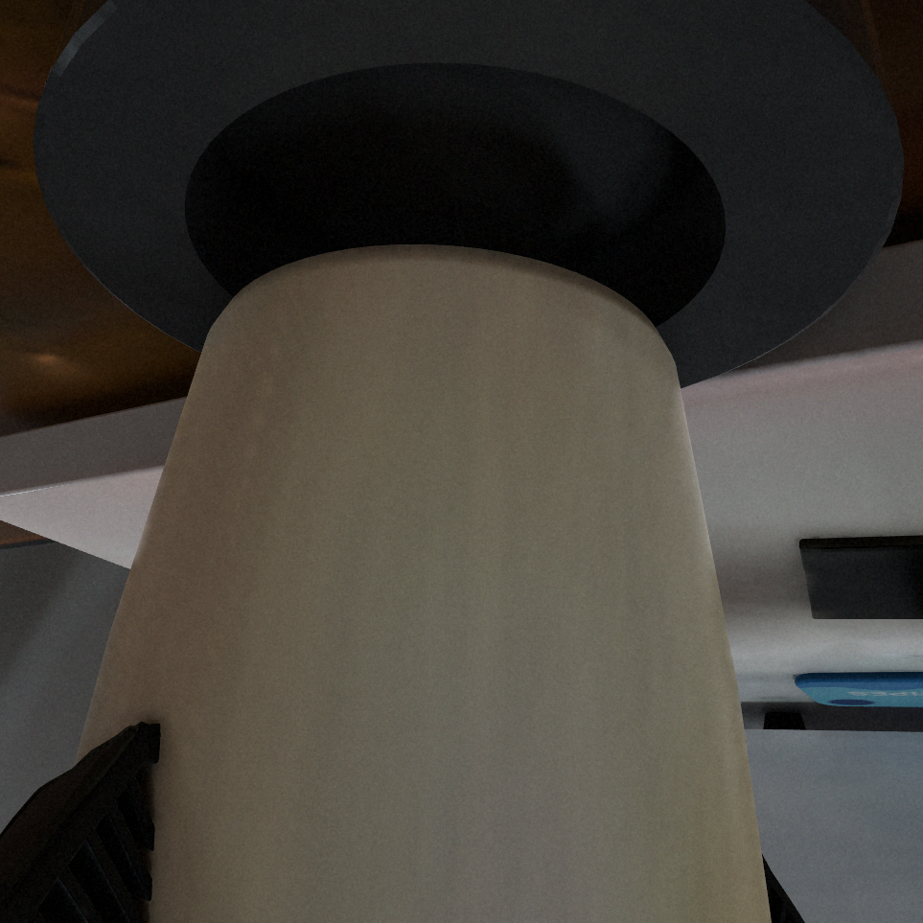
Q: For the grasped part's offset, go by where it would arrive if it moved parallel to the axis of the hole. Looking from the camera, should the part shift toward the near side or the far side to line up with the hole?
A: Near side
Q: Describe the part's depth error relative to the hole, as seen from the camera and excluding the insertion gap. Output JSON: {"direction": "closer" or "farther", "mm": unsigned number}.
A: {"direction": "farther", "mm": 14.7}
